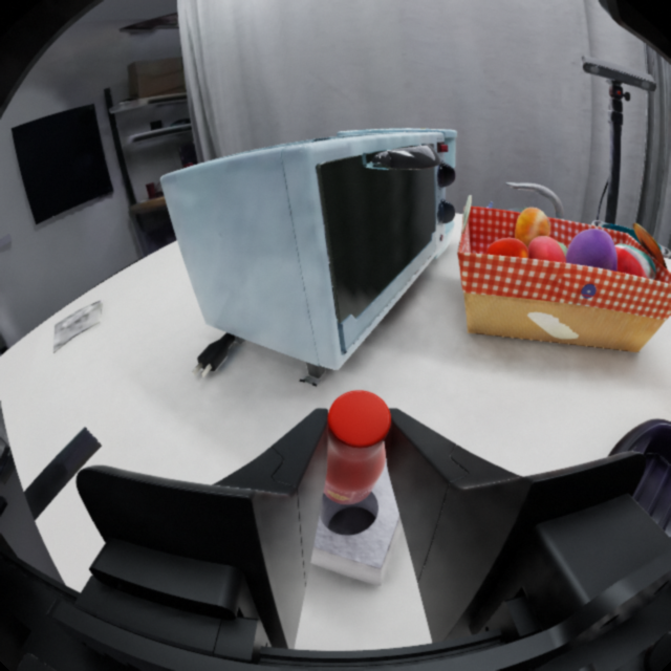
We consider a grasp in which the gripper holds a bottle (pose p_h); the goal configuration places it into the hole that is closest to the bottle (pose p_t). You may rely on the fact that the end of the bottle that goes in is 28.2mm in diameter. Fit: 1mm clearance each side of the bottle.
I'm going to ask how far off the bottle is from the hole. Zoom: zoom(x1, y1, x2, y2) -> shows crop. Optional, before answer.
zoom(180, 240, 530, 590)
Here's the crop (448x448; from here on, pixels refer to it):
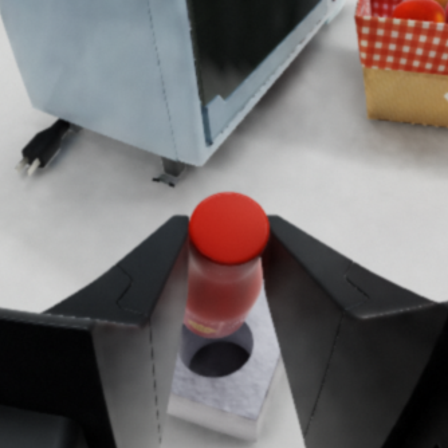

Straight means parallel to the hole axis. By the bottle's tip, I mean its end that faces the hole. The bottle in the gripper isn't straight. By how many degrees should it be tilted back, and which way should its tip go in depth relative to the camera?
17°, tip toward the camera

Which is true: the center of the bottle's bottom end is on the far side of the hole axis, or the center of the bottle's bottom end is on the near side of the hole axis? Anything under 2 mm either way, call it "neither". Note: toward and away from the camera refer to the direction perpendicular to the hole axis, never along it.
Far side

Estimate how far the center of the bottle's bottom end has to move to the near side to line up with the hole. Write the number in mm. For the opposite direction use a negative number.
14.5

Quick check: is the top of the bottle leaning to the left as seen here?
No.

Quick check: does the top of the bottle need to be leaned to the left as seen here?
Yes.

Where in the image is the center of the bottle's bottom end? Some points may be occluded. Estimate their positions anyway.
[213, 306]

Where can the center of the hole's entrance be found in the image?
[215, 343]

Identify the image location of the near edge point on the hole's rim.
[222, 377]

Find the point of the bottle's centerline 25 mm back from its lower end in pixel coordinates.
[216, 291]

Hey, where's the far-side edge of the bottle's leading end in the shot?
[207, 275]

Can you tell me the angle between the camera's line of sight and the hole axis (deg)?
24

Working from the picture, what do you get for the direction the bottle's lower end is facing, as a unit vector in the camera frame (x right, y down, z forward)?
[-0.01, 0.62, 0.78]

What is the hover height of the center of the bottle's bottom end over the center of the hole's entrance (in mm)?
4.6

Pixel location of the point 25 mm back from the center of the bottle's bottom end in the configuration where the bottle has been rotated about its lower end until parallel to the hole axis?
[207, 274]

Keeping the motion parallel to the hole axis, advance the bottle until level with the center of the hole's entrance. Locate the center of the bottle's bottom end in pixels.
[214, 311]
